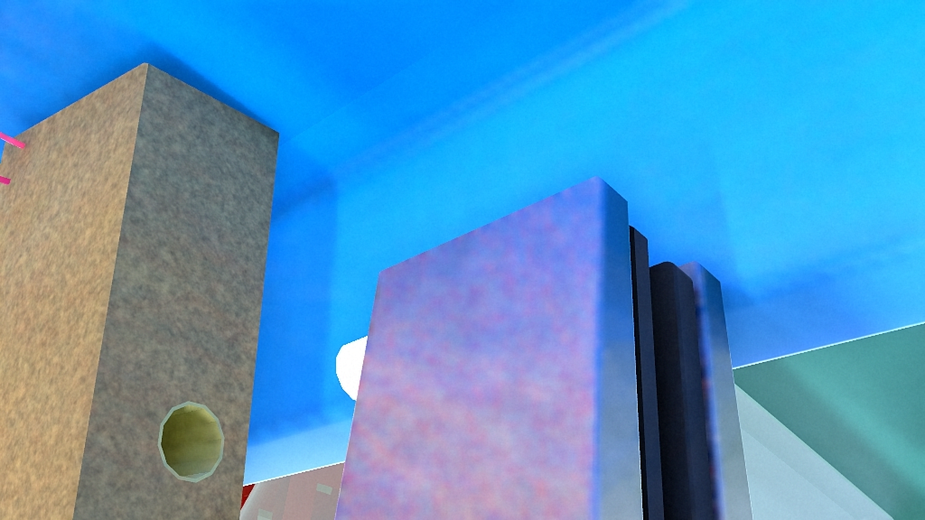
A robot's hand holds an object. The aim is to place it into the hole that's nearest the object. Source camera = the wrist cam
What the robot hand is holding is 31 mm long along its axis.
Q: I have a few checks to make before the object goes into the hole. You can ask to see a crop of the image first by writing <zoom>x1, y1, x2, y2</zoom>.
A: <zoom>150, 210, 460, 520</zoom>
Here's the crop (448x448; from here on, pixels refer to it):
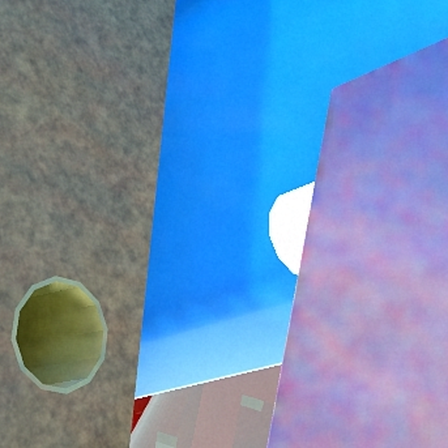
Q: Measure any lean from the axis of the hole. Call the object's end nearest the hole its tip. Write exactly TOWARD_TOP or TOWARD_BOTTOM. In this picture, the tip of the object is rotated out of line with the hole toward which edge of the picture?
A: TOWARD_BOTTOM
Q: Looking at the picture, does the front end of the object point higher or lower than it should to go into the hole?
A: lower
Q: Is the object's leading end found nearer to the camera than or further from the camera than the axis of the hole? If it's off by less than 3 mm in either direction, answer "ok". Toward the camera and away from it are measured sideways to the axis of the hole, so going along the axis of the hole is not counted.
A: further
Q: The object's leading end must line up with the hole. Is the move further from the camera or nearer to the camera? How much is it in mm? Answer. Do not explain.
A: 4 mm nearer
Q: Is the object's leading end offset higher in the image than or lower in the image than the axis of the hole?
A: higher
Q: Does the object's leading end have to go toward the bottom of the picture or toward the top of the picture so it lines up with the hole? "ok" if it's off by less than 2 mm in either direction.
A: down
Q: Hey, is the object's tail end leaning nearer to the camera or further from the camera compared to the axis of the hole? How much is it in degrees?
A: 0.4° further
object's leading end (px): (301, 234)
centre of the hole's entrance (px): (61, 334)
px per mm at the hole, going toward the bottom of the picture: 13.0
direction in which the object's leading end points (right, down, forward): [-0.76, 0.32, 0.56]
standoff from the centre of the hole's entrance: 23 mm
